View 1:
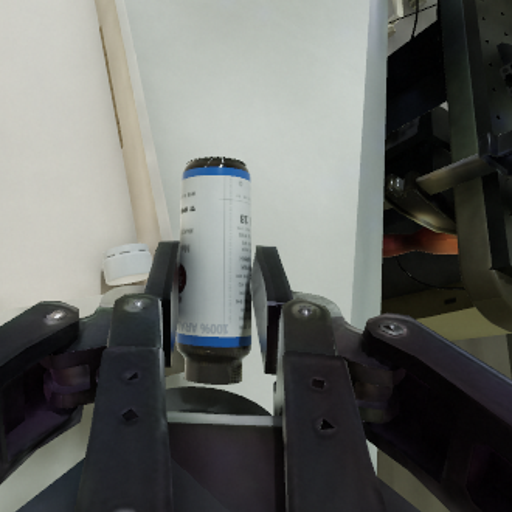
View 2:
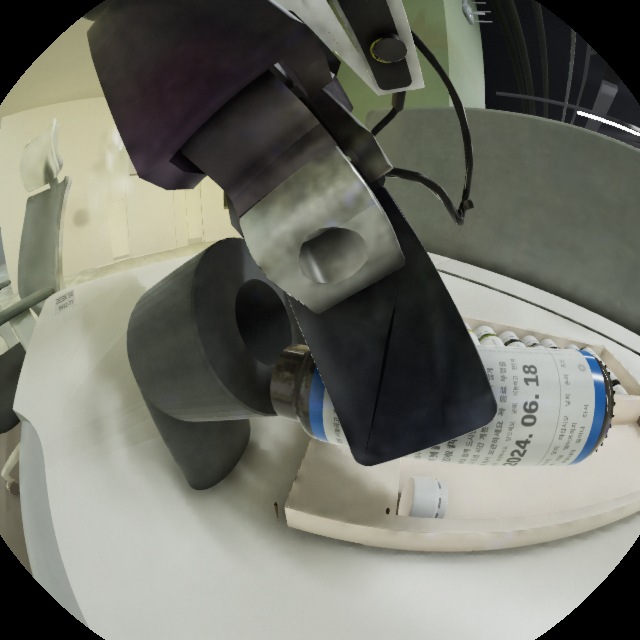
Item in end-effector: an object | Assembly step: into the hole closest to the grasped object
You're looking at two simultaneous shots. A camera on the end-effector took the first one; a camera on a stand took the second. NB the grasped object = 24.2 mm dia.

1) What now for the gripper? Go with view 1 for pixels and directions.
Tilt the object's tail end 18.7° toward the viewer, pivoting on its leading end. Shift the object 5 mm to the left and 17 mm toward the viewer. Then slide it straight in.
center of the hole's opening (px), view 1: [195, 436]
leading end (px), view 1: [213, 378]
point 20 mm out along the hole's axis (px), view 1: [196, 367]
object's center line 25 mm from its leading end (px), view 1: [214, 296]
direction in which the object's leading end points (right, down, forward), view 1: [-0.03, 0.97, -0.25]
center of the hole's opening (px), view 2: [266, 321]
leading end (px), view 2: [292, 381]
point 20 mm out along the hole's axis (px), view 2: [331, 300]
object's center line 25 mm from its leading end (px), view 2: [396, 397]
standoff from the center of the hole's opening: 7 mm
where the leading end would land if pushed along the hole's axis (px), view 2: [268, 385]
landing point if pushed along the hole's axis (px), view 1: [212, 400]
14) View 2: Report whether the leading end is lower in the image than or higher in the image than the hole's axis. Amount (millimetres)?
17 mm lower
